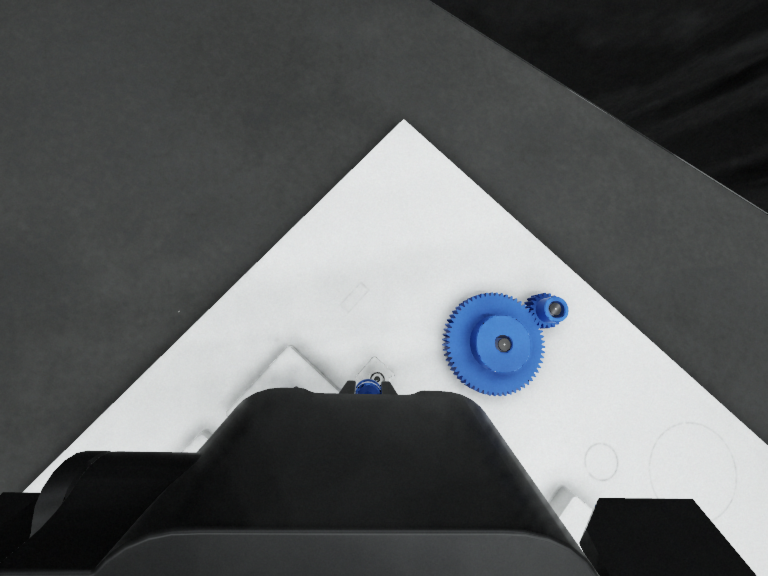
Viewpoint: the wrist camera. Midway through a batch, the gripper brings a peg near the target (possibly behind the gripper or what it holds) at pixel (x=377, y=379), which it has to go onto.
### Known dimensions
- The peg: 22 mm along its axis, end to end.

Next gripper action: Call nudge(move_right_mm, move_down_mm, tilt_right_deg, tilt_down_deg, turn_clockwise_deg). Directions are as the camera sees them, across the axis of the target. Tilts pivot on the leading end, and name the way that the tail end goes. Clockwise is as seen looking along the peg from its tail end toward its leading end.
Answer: nudge(6.0, -4.5, 3, 2, 0)
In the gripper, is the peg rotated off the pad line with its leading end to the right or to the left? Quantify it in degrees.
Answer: Unclear from this view: somewhere between 27° left and 6° right. A closer look or another angle would help.
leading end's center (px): (368, 392)
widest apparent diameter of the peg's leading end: 29 px
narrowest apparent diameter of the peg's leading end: 28 px
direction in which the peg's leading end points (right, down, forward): [-0.04, 0.17, 0.99]
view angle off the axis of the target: 8°
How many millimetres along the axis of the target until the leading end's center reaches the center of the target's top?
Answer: Can't tell exactly from nearly end-on: about 2 to 23 mm. A side view would help.
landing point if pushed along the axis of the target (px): (366, 388)
